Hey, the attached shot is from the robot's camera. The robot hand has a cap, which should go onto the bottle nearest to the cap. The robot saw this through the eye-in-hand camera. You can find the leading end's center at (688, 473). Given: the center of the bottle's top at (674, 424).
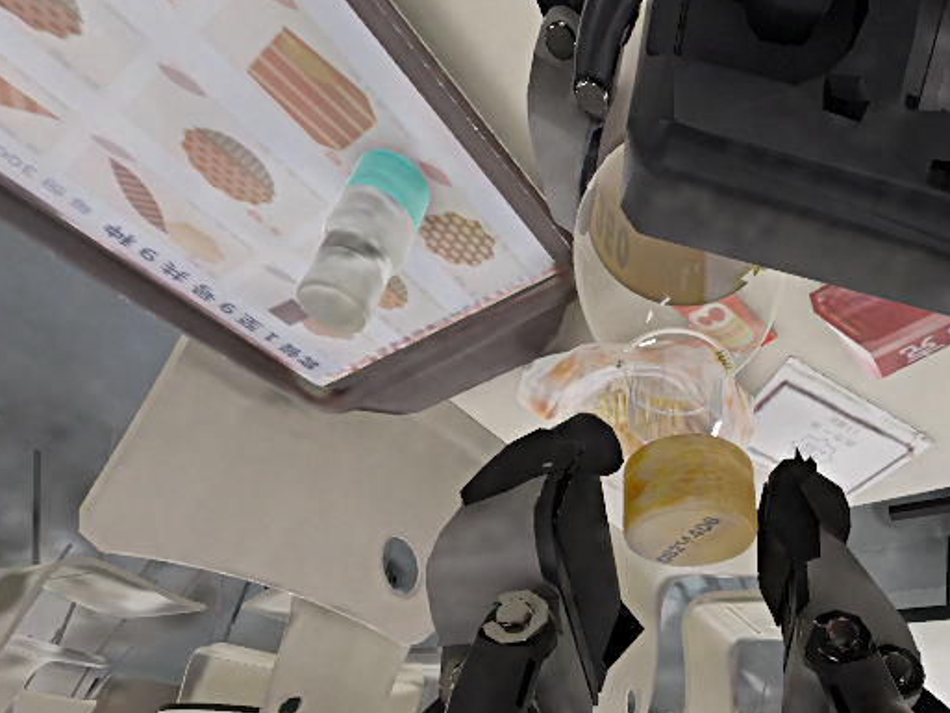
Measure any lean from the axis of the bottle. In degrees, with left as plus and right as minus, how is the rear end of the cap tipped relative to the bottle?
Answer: -3°
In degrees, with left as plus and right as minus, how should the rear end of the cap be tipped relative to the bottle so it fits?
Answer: +3°
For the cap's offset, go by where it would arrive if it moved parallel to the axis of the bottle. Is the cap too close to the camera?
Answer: Yes.
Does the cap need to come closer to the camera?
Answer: No.
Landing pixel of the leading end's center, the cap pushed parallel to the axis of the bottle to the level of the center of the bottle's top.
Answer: (690, 417)
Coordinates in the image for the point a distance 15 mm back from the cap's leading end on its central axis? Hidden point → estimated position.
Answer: (690, 531)
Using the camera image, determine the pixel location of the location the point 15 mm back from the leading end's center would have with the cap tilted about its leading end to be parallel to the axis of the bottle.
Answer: (686, 531)
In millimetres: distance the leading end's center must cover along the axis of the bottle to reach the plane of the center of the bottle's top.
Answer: 16.0 mm
